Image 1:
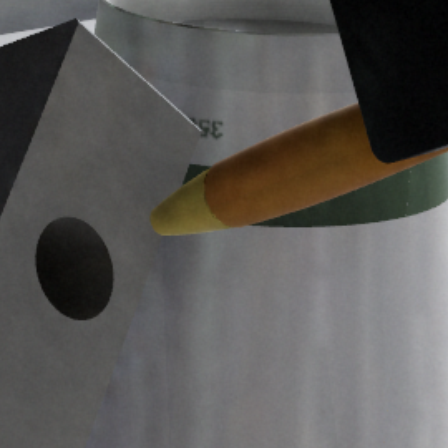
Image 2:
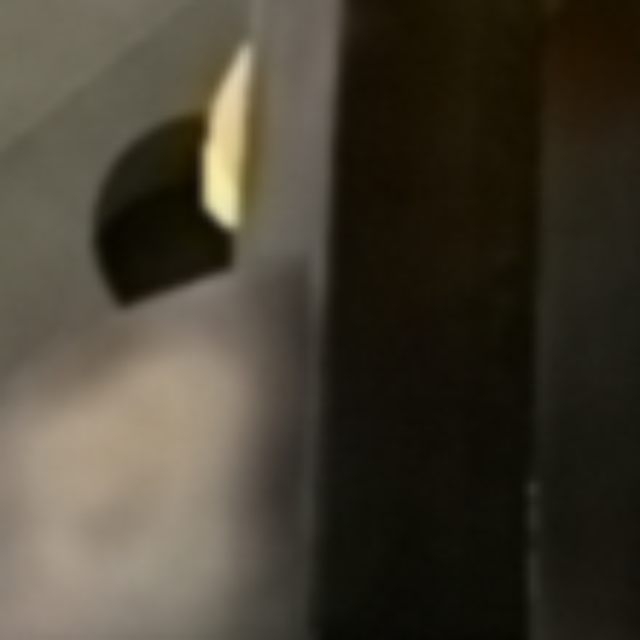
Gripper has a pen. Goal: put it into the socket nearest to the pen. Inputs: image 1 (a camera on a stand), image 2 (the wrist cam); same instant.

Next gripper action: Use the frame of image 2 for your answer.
Swing the pen's tail end 6.2° left and 2.8° up in the image, pivoting on its leading end. Shift the pen 2.9 mm up in the image. Then slide it straight in.
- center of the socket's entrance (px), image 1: (74, 268)
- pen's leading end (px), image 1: (161, 221)
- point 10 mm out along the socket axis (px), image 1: (123, 254)
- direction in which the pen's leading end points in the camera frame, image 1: [-0.59, 0.22, 0.78]
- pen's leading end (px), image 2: (240, 194)
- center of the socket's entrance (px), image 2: (214, 228)
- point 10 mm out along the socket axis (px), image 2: (227, 186)
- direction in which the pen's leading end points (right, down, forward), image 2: [-0.29, 0.36, 0.89]
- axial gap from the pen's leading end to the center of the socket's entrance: 19.0 mm
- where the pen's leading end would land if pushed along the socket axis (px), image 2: (213, 274)
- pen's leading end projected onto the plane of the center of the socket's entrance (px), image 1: (68, 248)
